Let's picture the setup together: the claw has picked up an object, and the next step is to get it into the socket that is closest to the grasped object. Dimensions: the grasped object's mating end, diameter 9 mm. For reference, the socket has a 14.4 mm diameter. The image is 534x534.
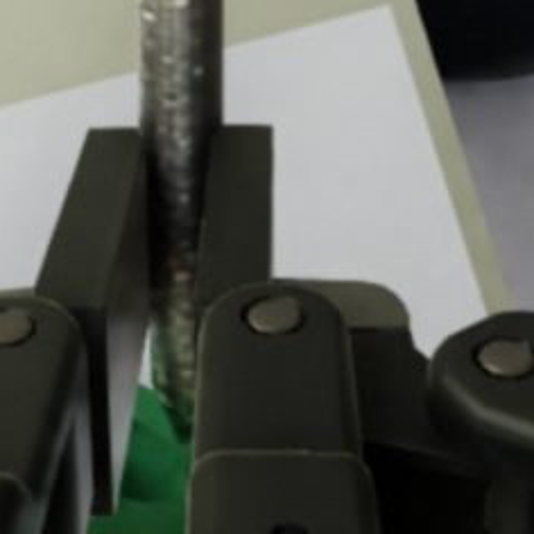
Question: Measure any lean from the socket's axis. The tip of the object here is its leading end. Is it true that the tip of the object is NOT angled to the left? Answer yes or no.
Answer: yes
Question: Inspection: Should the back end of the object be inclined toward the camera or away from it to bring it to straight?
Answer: The back end should be inclined 10° away from the camera.
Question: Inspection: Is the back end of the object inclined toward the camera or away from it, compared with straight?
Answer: The back end is inclined 10° toward the camera.
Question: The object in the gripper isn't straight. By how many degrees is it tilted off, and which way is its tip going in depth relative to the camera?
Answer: 10°, tip away from the camera
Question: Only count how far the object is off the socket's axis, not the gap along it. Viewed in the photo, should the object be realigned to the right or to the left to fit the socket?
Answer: Left
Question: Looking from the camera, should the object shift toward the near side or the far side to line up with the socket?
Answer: Near side
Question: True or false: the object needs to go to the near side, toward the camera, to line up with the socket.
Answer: True
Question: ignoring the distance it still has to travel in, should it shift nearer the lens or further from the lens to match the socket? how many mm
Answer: nearer the lens, 6 mm
